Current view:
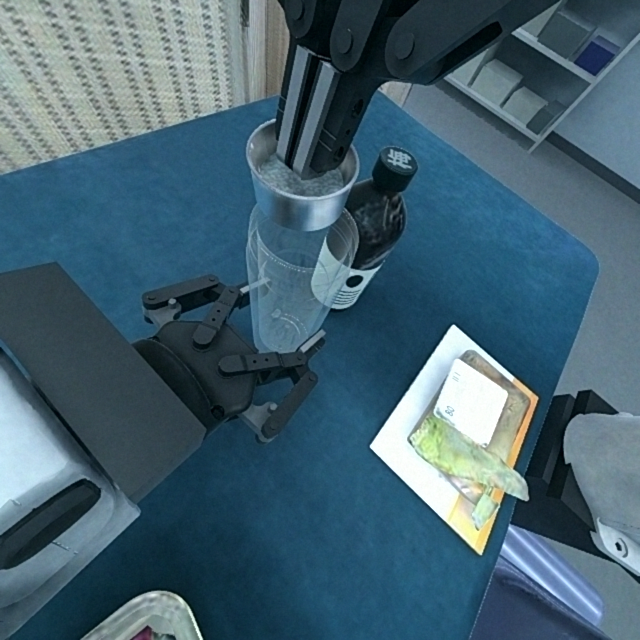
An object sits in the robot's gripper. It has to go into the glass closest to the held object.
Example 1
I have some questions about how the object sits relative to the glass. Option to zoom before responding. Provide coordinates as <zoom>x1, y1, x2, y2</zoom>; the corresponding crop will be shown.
<zoom>160, 70, 380, 290</zoom>
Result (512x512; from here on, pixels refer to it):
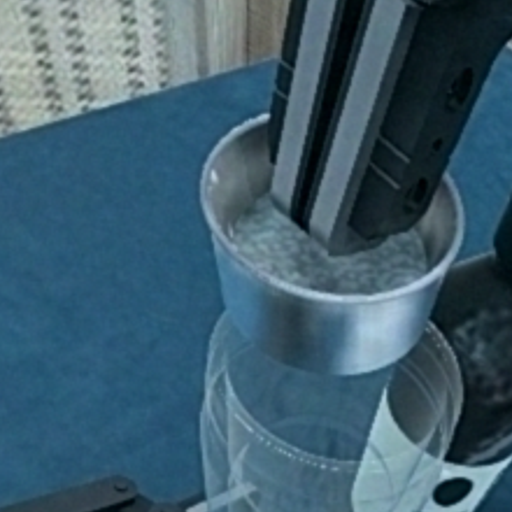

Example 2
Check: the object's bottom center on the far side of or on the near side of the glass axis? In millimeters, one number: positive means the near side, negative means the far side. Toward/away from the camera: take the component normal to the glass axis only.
-10

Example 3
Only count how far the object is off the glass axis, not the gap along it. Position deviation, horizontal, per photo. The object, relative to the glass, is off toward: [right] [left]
Left

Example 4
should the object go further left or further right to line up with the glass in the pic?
further right

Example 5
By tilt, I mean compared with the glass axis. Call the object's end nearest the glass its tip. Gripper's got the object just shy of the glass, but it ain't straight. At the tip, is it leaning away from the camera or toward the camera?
Away

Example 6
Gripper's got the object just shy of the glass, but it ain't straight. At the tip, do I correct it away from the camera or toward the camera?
Toward

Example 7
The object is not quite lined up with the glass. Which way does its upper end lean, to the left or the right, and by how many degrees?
To the left, 3.1°

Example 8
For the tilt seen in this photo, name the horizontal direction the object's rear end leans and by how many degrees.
Left, 3.1°
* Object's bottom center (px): [328, 289]
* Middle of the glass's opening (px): [341, 365]
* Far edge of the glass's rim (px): [355, 287]
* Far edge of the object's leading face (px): [342, 216]
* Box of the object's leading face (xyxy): [221, 212, 430, 375]
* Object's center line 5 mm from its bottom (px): [330, 271]
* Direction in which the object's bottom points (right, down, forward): [-0.15, 0.34, 0.93]
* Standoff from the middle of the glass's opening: 11 mm
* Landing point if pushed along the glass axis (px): [321, 328]
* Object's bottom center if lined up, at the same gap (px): [349, 327]
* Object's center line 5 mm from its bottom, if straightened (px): [331, 270]
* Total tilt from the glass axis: 5.6°
